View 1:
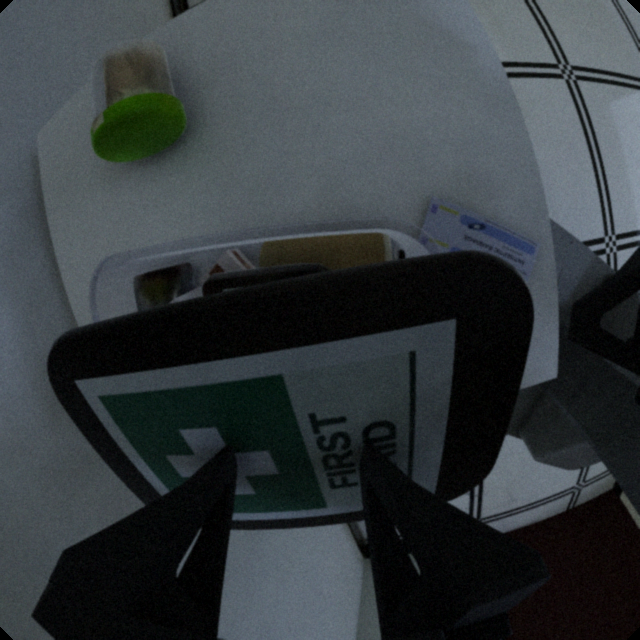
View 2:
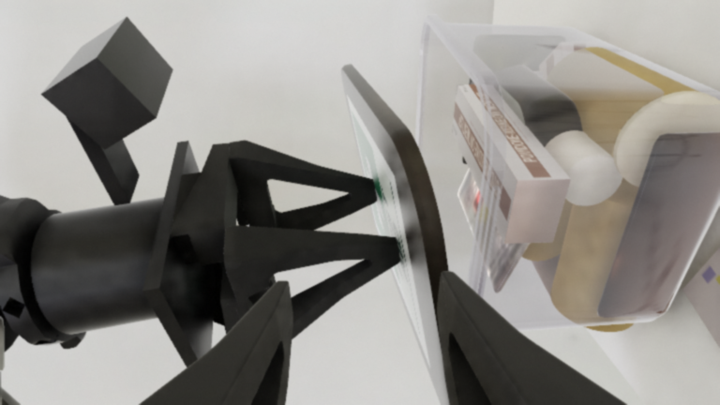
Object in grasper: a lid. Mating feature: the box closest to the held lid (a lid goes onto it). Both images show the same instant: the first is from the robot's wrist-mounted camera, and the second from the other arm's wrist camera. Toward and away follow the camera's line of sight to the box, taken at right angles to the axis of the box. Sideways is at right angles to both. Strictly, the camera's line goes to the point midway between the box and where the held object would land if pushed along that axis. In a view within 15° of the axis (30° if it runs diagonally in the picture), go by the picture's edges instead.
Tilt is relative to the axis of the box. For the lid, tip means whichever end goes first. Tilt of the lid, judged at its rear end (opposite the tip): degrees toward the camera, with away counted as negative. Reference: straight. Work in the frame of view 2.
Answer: 4°

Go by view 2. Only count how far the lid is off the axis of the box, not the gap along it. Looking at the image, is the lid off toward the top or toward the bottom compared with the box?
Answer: It's off toward the bottom of the image.

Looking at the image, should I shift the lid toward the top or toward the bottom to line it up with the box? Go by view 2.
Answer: Shift it toward the top of the image.

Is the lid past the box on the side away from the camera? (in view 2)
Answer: No

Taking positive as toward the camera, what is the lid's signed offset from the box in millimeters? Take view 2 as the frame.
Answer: +12.9 mm

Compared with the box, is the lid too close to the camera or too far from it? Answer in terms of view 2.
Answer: Too close

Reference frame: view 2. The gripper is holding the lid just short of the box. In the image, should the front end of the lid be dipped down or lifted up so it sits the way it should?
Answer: down

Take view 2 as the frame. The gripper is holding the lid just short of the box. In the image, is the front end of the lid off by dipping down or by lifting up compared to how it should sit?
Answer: up
